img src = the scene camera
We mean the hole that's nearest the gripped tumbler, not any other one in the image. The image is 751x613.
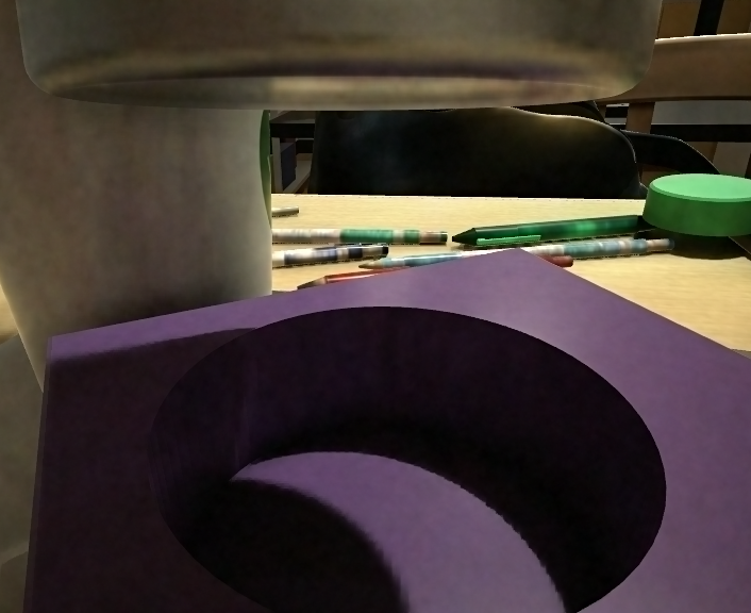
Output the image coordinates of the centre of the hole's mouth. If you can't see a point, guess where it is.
[389, 412]

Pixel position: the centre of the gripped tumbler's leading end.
[328, 100]

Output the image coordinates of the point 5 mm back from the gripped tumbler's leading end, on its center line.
[329, 59]

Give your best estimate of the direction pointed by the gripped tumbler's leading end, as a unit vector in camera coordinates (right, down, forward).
[0.00, 0.96, 0.29]

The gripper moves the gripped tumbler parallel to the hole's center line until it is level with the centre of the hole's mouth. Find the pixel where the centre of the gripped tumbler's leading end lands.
[335, 393]

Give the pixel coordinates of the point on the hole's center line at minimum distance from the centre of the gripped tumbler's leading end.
[397, 103]

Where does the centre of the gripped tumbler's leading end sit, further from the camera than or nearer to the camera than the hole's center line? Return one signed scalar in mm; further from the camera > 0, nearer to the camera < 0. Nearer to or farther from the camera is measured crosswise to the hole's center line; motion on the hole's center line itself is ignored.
+4.9

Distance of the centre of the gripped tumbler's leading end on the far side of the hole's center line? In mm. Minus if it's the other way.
+4.9

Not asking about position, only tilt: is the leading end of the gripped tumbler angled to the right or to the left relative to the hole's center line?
left

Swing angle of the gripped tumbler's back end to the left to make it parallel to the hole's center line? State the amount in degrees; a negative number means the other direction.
+2

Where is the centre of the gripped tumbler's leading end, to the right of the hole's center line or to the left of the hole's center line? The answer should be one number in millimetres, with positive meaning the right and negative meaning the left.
-8.7

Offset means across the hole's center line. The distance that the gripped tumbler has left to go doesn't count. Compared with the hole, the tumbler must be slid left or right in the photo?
Right

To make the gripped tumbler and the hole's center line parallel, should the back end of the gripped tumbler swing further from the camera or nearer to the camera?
nearer

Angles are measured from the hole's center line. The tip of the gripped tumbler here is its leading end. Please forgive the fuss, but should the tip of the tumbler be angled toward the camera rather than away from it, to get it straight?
No
